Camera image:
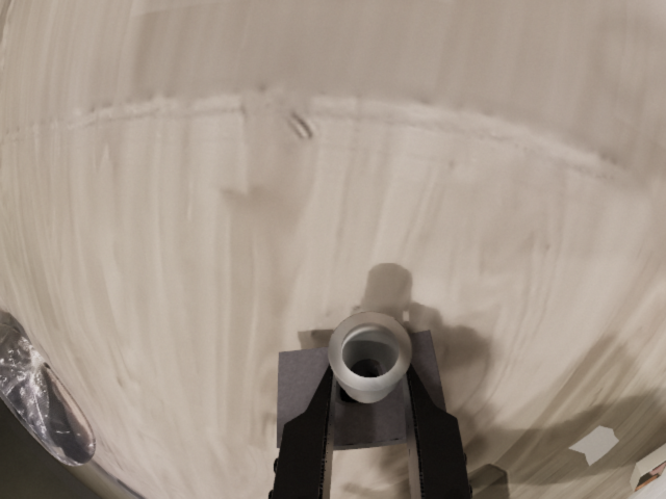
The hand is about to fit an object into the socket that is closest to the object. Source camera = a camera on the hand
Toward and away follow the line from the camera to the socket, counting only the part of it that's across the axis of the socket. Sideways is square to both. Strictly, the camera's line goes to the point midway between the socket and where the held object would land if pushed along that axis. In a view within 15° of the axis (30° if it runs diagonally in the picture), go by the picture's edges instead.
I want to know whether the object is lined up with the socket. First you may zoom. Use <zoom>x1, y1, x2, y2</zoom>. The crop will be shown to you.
<zoom>290, 280, 480, 470</zoom>
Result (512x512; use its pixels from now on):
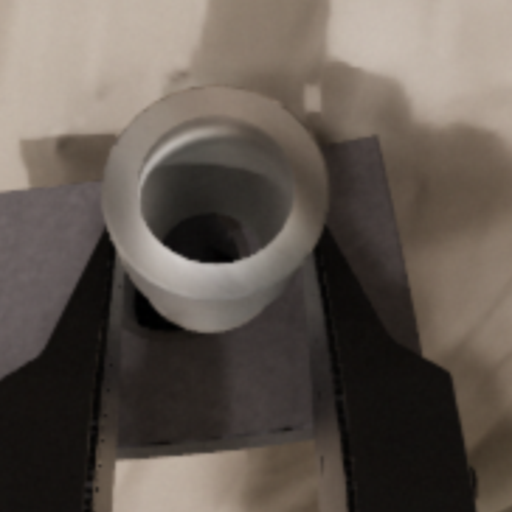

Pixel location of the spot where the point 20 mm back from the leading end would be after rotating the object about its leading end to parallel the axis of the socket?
[189, 220]

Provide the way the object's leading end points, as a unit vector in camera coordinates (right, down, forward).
[0.09, 0.56, 0.82]

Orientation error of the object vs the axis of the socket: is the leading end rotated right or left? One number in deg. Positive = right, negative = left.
-5

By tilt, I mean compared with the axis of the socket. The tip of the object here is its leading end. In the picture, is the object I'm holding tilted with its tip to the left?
Yes

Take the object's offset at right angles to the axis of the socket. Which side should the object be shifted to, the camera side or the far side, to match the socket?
The far side, 10.5 mm.

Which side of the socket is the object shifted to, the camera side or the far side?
The camera side, 10.5 mm.

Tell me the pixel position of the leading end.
[210, 264]

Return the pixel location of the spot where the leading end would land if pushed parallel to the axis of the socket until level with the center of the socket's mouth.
[227, 301]

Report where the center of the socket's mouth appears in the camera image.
[171, 266]

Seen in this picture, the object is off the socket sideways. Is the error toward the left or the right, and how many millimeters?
Toward the right, 5.5 mm

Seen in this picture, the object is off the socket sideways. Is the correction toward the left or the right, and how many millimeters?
Toward the left, 5.5 mm

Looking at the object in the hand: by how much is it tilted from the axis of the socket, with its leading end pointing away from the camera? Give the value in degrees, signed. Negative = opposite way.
+9

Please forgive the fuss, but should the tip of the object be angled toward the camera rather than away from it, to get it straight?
Yes

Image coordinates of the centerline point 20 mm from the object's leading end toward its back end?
[212, 235]

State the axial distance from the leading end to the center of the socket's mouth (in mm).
23.4

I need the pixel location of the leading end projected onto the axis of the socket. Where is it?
[145, 224]
